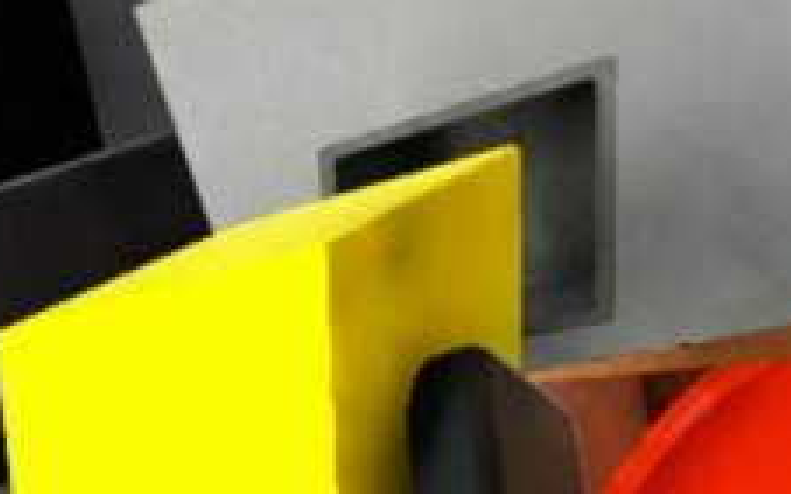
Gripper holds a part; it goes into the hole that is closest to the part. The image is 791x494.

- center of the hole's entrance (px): (459,230)
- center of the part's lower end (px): (369,311)
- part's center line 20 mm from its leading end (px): (277,371)
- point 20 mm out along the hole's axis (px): (392,272)
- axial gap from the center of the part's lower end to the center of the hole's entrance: 33 mm
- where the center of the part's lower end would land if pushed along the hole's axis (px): (484,236)
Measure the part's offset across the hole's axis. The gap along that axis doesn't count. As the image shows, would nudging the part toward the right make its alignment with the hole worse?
Yes
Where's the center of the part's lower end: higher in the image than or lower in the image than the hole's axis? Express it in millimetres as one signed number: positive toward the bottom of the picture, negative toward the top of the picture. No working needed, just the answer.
0
